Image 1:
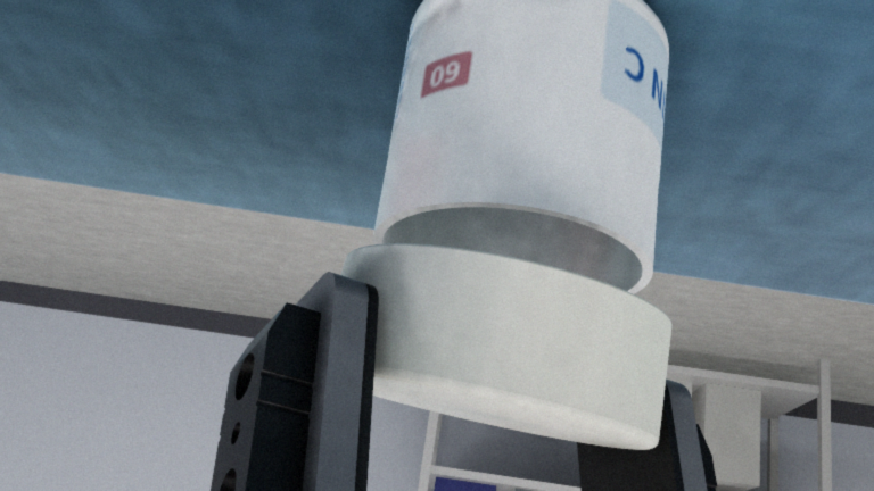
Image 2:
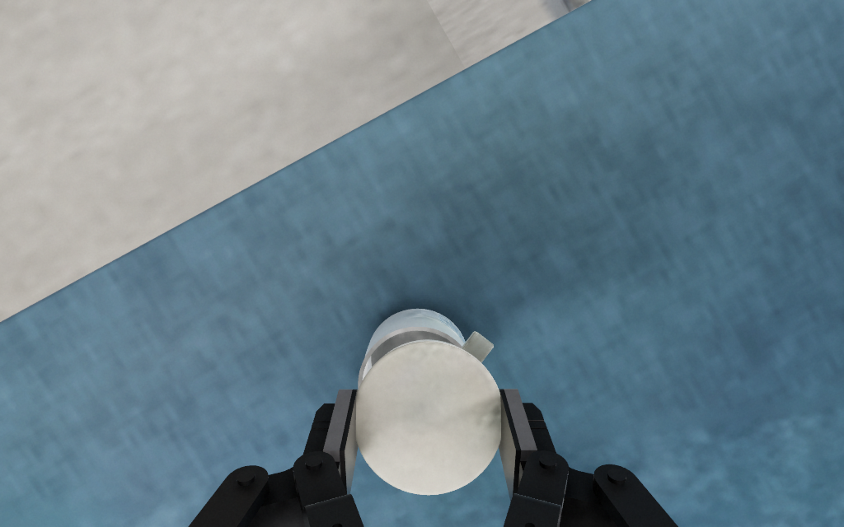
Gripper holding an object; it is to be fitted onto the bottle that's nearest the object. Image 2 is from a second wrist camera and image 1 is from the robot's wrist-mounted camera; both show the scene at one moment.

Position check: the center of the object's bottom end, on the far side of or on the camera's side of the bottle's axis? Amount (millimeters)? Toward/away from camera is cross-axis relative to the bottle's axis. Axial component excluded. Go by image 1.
7 mm to the camera's side

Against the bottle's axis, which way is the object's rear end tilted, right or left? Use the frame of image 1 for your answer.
left

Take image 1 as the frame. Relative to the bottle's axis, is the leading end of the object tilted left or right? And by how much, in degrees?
4 degrees right

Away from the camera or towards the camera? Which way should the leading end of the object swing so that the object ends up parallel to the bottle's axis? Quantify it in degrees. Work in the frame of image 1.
7 degrees away

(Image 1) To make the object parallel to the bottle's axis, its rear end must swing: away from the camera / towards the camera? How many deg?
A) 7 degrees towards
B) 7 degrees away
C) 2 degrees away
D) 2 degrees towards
A

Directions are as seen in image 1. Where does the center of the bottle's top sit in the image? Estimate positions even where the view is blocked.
[510, 262]

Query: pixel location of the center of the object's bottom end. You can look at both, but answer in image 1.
[505, 296]

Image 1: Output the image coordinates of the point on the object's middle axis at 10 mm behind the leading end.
[492, 356]

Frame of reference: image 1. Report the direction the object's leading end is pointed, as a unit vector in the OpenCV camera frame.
[0.22, -0.95, 0.24]

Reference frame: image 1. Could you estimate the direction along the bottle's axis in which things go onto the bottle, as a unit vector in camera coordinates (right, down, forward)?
[0.15, -0.92, 0.36]

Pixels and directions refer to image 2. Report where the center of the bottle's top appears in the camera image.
[417, 385]

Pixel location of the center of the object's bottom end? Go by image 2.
[427, 407]

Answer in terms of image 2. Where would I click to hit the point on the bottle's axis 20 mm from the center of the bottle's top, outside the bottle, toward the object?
[417, 401]

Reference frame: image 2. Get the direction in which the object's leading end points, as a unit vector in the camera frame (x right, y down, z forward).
[-0.01, 0.07, 1.00]

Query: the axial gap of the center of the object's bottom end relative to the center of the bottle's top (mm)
9

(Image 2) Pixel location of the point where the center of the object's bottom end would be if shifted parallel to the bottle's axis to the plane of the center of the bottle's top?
[427, 400]

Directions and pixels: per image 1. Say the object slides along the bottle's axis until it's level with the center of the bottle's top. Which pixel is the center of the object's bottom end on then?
[511, 246]
